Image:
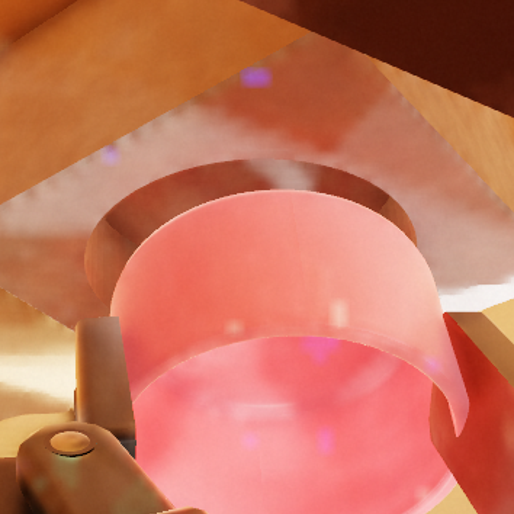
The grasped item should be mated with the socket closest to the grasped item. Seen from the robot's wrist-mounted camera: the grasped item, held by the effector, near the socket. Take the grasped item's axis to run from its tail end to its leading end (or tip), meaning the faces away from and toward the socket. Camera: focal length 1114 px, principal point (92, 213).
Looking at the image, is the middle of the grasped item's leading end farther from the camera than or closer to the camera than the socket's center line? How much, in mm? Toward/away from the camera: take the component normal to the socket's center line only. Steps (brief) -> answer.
Leading end at (269, 302), socket at (248, 264)
Gap along the axis ≈ 6.6 mm
Pushed straight in, it lands at (266, 270)
Its miss has a component of 6.8 px farther from the camera
Scale that way ≈ 3.34 px/mm
Offset = 6.8 / 3.34 = 2.0 mm
Final answer: farther, 2.0 mm
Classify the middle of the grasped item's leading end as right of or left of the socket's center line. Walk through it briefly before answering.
Leading end at (269, 302), socket at (248, 264)
Gap along the axis ≈ 6.6 mm
Pushed straight in, it lands at (266, 270)
Its miss has a component of 17.8 px right
Scale that way ≈ 5.97 px/mm
Offset = 17.8 / 5.97 = 3.0 mm
Final answer: right
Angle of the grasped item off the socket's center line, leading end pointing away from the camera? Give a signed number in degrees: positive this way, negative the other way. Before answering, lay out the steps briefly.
If it were straight, the grasped item would be seen about 57° from end-on
It's seen about 45° from end-on
Its tail end leans 57 - 45 = 12° closer to the camera, so its leading end points farther from the camera
Final answer: 12
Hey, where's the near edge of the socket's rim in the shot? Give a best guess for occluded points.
(238, 159)
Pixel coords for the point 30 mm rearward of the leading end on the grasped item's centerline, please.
(285, 448)
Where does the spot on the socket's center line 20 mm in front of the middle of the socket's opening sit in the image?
(255, 368)
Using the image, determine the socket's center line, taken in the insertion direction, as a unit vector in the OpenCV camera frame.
[0.02, -0.80, 0.61]
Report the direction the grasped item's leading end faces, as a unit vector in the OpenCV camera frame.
[0.04, -0.65, 0.76]
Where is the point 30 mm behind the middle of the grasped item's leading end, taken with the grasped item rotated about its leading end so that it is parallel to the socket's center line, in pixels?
(283, 471)
